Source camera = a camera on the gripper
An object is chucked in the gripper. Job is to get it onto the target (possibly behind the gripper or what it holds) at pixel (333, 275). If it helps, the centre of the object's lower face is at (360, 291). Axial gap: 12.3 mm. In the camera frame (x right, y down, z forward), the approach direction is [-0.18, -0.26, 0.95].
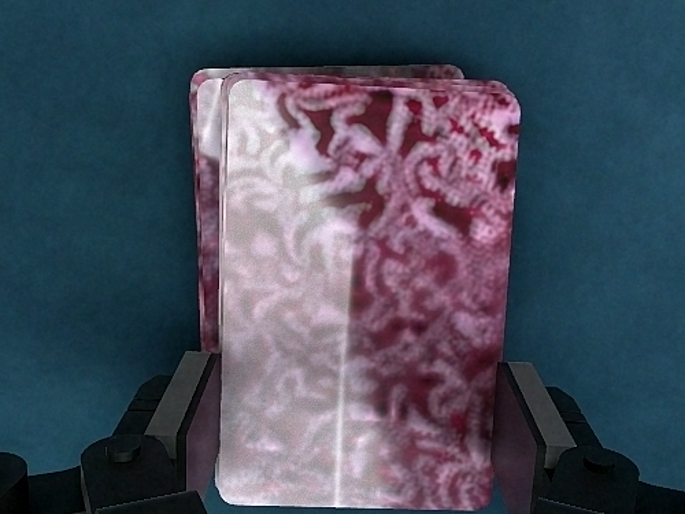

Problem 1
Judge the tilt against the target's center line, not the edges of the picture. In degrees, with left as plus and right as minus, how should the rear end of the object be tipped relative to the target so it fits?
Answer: -4°

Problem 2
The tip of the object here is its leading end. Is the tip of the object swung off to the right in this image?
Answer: Yes.

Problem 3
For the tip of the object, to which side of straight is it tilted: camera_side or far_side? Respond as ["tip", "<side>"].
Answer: ["tip", "far_side"]

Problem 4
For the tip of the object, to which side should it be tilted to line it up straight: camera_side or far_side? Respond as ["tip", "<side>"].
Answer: ["tip", "camera_side"]

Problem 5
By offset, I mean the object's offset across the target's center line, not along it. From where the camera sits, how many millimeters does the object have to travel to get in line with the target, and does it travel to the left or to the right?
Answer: 4 mm, to the left

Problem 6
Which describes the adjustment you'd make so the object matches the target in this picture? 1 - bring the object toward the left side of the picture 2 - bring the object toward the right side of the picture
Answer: 1

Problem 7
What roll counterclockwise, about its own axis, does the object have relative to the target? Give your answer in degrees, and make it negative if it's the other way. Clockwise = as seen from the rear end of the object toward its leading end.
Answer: -1

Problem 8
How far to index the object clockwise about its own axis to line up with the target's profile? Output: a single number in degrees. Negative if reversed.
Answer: -1

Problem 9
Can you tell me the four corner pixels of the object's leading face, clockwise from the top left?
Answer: (219, 72), (510, 81), (490, 491), (218, 490)

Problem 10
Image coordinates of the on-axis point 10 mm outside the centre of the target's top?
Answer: (338, 291)

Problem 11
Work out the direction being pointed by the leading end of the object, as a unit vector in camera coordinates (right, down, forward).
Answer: [-0.05, -0.14, 0.99]

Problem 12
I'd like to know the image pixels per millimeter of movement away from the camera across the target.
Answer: 4.3

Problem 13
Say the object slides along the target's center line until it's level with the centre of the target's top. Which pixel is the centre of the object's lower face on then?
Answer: (352, 272)
